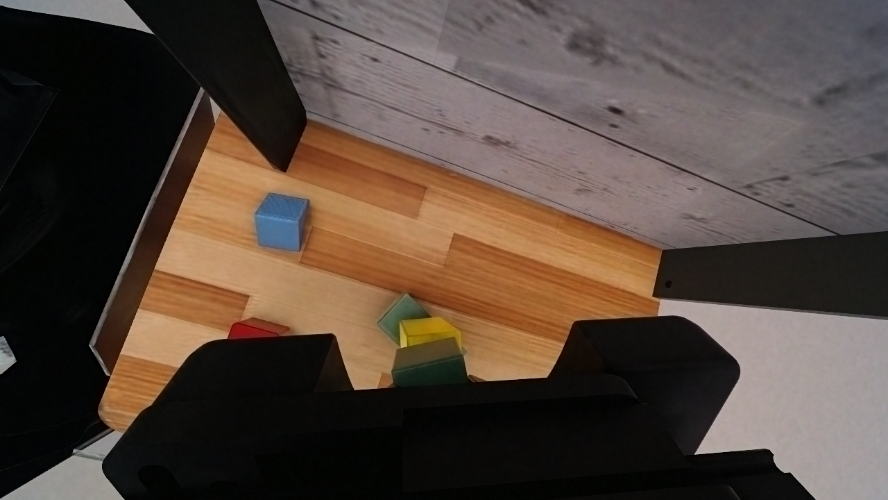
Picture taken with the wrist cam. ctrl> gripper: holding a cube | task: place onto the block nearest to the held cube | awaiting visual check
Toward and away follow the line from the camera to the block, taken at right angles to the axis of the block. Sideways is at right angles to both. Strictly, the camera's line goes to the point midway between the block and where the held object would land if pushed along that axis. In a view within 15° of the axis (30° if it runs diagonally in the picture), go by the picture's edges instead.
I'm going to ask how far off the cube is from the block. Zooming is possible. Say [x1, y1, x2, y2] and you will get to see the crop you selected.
[360, 280, 510, 430]
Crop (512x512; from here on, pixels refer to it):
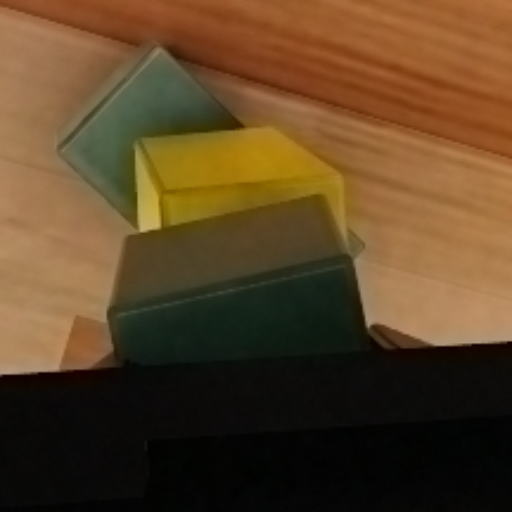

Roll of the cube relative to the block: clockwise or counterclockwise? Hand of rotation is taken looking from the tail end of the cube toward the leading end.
Counterclockwise

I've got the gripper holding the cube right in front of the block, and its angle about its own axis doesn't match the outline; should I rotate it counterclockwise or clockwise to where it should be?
Rotate it 8.2° clockwise.

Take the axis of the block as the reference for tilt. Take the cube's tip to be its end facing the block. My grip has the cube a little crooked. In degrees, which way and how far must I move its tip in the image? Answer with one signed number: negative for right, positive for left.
7.5°

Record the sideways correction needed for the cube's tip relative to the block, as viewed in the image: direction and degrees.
Left, 7.5°

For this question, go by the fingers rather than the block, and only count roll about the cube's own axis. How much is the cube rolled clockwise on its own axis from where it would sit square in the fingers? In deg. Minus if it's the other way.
-9.3

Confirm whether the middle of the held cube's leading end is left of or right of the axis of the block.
Left

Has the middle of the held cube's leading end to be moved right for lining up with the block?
Yes
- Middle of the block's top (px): (259, 278)
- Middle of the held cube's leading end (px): (243, 312)
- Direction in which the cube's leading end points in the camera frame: [-0.08, -0.01, 1.00]
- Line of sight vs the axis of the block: 16.8°
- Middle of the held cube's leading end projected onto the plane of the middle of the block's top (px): (232, 290)
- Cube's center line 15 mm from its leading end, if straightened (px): (261, 345)
